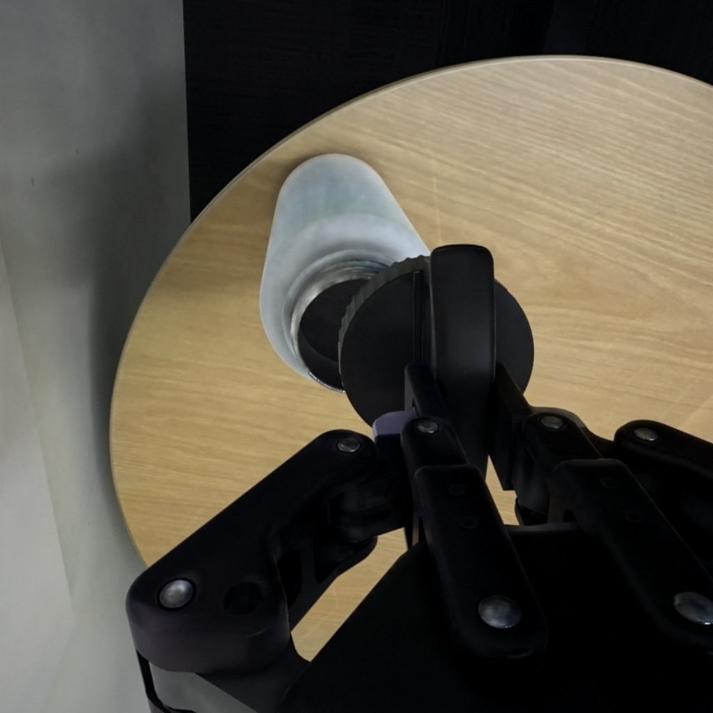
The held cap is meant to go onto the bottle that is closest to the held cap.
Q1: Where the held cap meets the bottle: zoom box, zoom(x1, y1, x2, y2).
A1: zoom(220, 130, 630, 540)
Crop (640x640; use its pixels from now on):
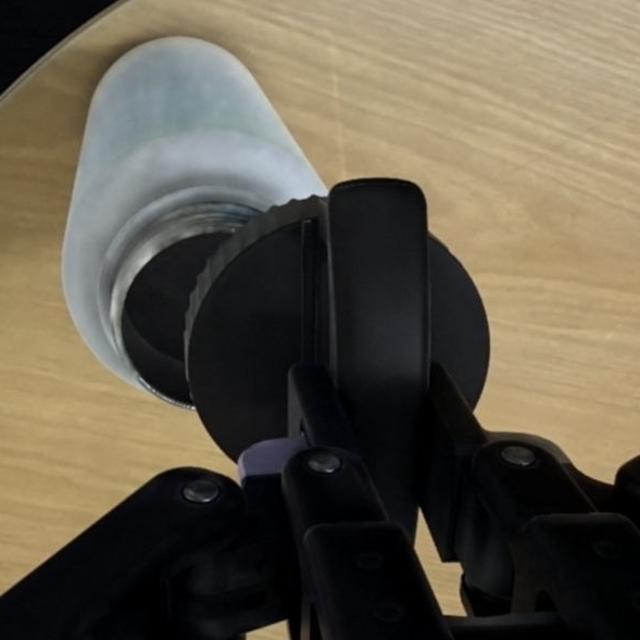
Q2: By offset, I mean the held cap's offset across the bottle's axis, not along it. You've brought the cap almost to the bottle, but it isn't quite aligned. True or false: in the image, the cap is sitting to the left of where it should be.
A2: False
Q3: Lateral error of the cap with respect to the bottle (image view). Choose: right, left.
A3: Right
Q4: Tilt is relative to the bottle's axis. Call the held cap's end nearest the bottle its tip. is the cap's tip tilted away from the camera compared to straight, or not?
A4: yes
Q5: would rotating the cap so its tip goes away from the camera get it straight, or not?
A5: no
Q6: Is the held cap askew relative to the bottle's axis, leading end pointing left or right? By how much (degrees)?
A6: 0.6° right
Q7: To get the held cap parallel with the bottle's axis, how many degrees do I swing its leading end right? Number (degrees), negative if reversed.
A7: -0.6
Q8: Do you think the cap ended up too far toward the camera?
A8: Yes
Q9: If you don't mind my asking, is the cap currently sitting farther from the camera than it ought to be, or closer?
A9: closer
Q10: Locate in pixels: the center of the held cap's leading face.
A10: (325, 332)
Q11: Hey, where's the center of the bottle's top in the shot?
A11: (216, 325)
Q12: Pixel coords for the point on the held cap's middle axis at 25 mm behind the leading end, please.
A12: (342, 370)
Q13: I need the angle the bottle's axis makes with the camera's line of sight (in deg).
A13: 25.9
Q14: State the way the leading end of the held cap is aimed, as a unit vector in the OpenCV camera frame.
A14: [-0.03, -0.35, 0.94]
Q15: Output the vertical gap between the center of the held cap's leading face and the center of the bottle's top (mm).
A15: 29
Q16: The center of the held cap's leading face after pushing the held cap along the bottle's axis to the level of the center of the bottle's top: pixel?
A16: (305, 287)
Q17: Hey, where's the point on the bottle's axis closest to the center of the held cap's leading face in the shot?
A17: (226, 374)
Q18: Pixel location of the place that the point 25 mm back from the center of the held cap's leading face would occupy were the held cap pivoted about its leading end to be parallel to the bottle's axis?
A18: (347, 382)
